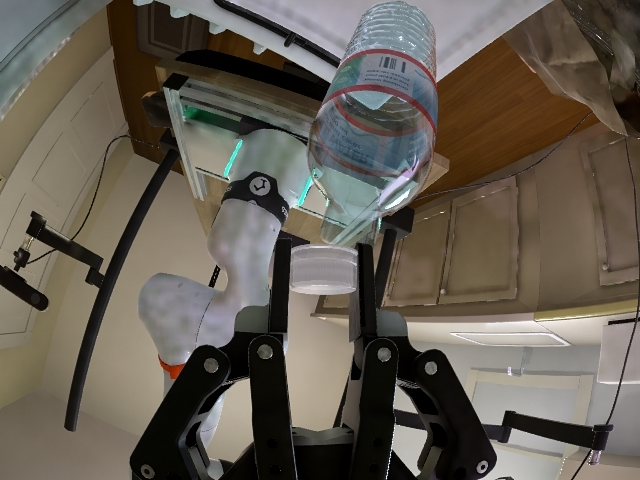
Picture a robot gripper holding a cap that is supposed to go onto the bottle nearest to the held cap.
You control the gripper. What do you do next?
Tilt the cap's back end 15° left and 3° closer to the camera, pivoting on its leading end. Move the cap 7.6 mm right. Then push it straight on.
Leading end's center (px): (323, 253)
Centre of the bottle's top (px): (346, 240)
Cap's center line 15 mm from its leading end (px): (322, 290)
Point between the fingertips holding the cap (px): (322, 251)
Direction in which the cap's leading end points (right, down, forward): [0.02, -0.95, 0.31]
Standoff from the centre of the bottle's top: 8.2 mm
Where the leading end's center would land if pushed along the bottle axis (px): (328, 235)
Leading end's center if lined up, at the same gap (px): (341, 258)
